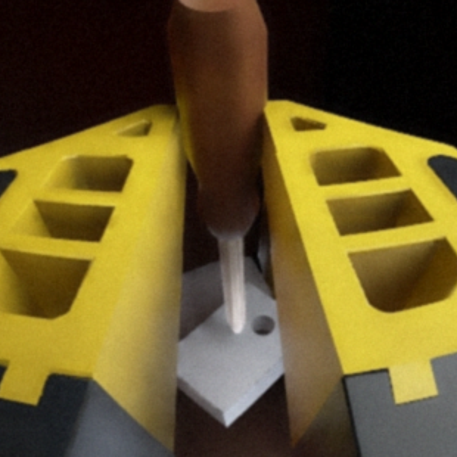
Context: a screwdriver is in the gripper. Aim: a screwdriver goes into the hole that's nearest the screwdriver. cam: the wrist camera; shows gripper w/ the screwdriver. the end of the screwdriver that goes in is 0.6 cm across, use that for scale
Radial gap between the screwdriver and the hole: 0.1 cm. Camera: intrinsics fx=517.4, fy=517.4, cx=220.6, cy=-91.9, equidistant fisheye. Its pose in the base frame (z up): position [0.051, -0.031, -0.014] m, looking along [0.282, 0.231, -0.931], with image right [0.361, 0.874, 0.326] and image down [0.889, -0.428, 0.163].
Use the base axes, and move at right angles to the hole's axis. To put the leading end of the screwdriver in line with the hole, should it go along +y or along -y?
+y
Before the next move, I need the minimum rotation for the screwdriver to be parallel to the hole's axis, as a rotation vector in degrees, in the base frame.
[0, 1, 0]
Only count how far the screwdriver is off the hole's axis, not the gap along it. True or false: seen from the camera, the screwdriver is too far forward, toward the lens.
True
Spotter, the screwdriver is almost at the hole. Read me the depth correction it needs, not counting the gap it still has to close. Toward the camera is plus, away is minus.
-3.0 mm
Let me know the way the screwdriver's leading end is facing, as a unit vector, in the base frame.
[0.94, -0.26, -0.19]
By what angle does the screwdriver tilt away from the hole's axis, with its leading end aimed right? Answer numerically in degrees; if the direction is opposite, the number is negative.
-0.2
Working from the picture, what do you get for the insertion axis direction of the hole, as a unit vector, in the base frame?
[0.94, -0.26, -0.21]
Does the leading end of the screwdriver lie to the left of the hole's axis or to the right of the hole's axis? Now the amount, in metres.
0.0084 m left
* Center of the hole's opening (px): (263, 325)
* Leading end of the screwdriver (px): (237, 329)
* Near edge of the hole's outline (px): (263, 335)
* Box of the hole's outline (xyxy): [250, 315, 275, 335]
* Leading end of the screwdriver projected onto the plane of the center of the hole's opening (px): (237, 333)
